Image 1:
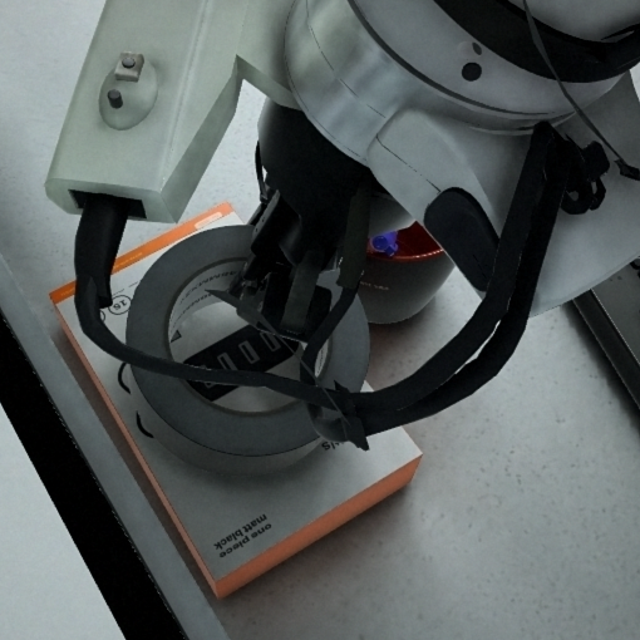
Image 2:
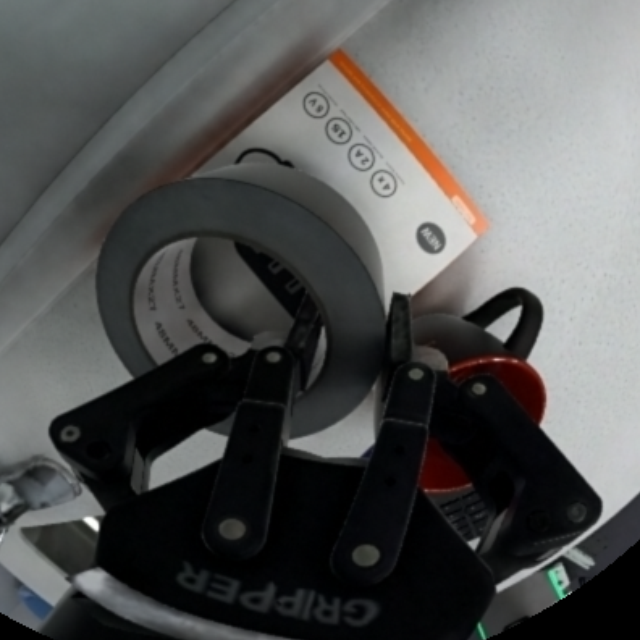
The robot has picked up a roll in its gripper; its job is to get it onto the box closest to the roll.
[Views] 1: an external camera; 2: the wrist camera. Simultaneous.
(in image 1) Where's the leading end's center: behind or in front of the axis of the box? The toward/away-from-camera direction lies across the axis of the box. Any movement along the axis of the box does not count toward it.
In front

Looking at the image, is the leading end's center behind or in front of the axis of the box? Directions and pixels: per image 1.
In front

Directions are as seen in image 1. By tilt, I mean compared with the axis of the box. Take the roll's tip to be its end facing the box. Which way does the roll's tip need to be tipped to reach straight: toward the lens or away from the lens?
Toward the lens, by 8°.

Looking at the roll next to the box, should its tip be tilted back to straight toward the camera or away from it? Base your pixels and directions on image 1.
Its tip should be tilted back toward the camera.

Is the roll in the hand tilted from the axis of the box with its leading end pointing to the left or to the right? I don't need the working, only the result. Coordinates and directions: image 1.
Left

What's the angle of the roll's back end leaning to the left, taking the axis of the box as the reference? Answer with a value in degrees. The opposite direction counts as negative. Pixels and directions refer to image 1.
-7
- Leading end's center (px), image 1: (236,366)
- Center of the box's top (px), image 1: (221,367)
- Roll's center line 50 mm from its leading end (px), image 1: (247,333)
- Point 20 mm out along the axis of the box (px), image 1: (220,351)
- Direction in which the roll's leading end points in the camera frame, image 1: [-0.03, 0.39, 0.92]
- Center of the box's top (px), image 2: (276,257)
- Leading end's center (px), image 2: (260,281)
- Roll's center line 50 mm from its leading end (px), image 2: (221,332)
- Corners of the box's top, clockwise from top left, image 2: (90,262), (340,46), (491,226), (218,421)
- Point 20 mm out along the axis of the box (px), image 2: (270,265)
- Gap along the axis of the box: 14.7 mm
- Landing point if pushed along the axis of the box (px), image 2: (265,273)
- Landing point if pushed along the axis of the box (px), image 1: (237,378)

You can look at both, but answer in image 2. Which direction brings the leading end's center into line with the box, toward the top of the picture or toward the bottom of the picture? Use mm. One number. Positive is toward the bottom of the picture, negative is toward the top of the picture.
-9.3
